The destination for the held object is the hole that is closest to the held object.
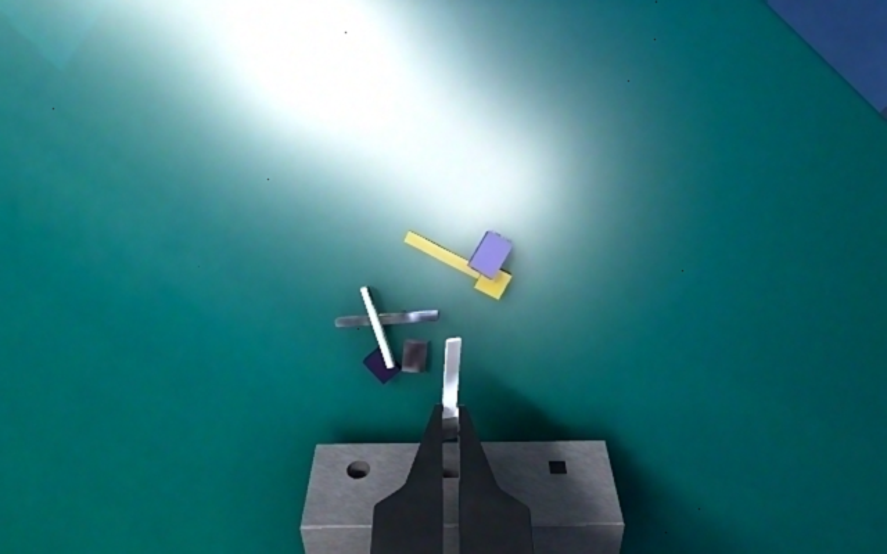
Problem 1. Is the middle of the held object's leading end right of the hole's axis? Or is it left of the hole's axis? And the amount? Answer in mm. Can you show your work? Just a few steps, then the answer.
Leading end at (448, 434), hole at (457, 468)
Gap along the axis ≈ 12.0 mm
Pushed straight in, it lands at (449, 469)
Its miss has a component of 8.4 px left
Scale that way ≈ 4.16 px/mm
Offset = 8.4 / 4.16 = 2.0 mm
So: Left, 2.0 mm
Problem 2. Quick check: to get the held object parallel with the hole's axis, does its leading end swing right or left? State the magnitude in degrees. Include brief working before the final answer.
Leading end at (448, 434)
20 mm back along its center line: (452, 370)
If it were straight, that would be at (446, 370)
The difference has a component of 6.2 px right
At about 4.65 px/mm, that's 6.2 / 4.65 = 1.3 mm
Its back end leans asin(1.3 / 20) = 4° that way, so its leading end points left
So: Right, 4°
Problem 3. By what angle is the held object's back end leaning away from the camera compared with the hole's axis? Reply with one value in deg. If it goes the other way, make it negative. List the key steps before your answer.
Leading end at (448, 434)
20 mm back along its center line: (452, 370)
If it were straight, that would be at (446, 370)
The difference has a component of 0.2 px towards the camera
At about 3.14 px/mm, that's 0.2 / 3.14 = 0.1 mm
Its back end leans asin(0.1 / 20) = 0° that way
So: 0
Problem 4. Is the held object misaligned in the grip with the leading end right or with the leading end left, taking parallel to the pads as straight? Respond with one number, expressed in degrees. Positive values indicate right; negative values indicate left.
-3
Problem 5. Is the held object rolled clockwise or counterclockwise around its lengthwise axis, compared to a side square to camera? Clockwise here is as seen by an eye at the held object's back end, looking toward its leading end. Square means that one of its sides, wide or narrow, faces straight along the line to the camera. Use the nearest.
Counterclockwise
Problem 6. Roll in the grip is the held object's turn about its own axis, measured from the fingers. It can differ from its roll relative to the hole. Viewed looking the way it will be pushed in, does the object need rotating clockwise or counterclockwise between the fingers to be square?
clockwise
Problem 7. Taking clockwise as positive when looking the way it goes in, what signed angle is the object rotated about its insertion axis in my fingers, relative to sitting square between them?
-16°
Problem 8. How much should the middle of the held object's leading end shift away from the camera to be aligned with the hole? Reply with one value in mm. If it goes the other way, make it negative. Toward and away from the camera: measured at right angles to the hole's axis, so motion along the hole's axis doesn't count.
0.3
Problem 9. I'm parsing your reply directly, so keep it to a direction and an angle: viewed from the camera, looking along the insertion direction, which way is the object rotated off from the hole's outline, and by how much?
counterclockwise 16°
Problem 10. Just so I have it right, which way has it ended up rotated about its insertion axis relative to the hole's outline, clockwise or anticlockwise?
Anticlockwise
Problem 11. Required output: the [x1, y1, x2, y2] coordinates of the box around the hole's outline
[436, 459, 479, 478]
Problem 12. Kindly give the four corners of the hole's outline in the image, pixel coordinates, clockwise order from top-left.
(436, 459), (478, 459), (479, 477), (436, 478)
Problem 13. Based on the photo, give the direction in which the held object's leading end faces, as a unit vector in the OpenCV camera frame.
[-0.04, 0.82, 0.58]
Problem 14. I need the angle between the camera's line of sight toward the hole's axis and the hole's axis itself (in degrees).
40°
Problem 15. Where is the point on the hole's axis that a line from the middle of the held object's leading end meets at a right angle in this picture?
(457, 433)
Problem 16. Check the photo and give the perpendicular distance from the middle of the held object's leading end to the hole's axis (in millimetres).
2.0 mm
